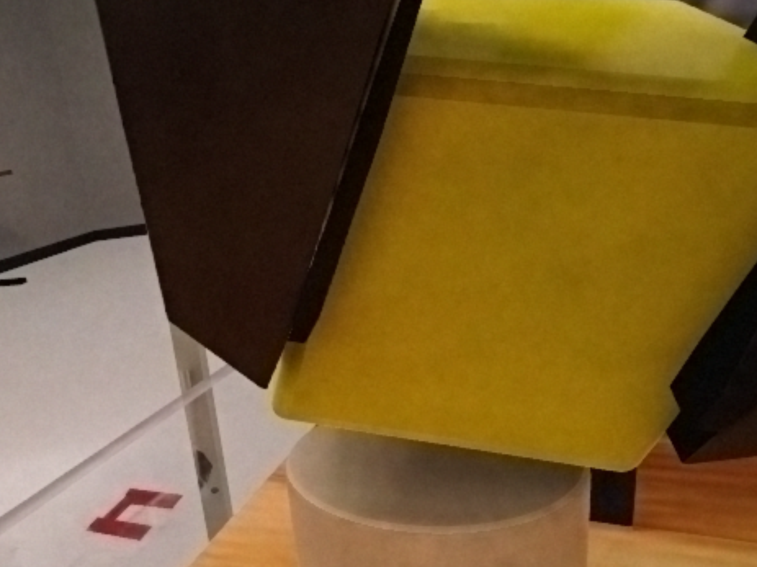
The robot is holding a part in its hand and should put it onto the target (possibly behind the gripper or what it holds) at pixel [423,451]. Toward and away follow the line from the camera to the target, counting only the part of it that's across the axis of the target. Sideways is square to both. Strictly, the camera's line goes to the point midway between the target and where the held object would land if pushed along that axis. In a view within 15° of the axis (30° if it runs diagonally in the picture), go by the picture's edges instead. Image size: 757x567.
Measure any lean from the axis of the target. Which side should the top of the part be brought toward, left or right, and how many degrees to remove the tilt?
Left, 20°

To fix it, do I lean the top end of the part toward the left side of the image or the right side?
Left side

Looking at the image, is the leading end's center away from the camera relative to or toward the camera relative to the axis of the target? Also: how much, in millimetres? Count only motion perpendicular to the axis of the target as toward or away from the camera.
away, 0.5 mm

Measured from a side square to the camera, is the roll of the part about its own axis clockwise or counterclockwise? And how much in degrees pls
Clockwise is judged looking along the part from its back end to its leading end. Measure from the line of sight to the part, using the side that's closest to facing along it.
counterclockwise, 19°

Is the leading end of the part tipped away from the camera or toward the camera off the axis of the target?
away

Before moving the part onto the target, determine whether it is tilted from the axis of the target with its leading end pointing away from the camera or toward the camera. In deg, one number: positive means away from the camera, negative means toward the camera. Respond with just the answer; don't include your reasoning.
17

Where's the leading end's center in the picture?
(420, 345)

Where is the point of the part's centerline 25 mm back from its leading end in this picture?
(530, 78)

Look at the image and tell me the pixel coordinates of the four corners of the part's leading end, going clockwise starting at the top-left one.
(278, 255), (534, 287), (634, 482), (268, 424)

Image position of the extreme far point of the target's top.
(420, 398)

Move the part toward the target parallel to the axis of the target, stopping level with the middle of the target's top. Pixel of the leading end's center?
(425, 449)

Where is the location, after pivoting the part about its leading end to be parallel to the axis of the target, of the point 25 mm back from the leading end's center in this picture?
(406, 75)
